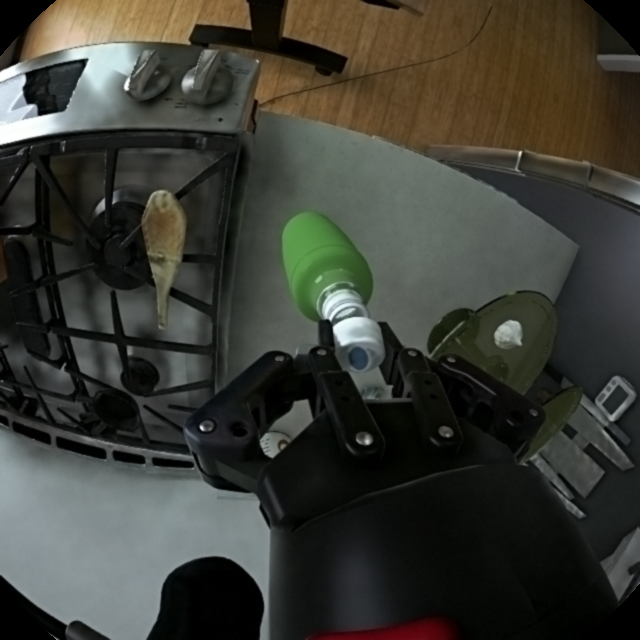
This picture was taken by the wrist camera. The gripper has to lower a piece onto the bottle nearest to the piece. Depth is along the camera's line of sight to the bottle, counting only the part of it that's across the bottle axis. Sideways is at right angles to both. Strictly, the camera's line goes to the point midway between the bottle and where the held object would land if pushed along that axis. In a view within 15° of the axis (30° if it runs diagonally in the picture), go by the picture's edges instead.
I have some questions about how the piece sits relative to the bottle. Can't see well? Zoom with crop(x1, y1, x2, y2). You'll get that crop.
crop(300, 270, 400, 370)
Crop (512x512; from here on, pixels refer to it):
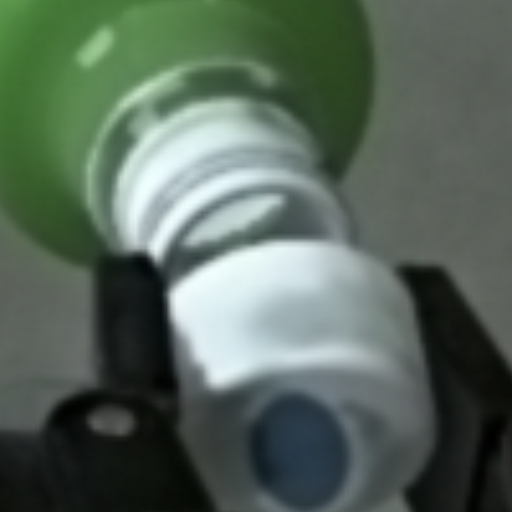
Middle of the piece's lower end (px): (282, 336)
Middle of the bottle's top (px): (258, 275)
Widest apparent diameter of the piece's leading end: 266 px
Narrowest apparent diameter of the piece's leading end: 180 px
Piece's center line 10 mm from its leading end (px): (292, 404)
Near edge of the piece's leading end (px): (236, 249)
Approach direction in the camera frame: [-0.17, -0.52, 0.83]
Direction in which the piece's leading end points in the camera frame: [-0.03, -0.69, 0.72]
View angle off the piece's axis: 48 degrees
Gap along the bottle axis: 15.1 mm
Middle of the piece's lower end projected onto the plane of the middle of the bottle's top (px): (248, 265)
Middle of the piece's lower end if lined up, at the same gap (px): (293, 347)
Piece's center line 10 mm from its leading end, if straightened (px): (307, 390)
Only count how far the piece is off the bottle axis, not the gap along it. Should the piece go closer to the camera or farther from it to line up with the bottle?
Farther
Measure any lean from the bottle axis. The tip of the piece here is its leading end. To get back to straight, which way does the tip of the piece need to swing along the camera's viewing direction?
Away from the camera
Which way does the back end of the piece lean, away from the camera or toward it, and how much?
Away from the camera, 7 degrees.
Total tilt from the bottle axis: 14 degrees
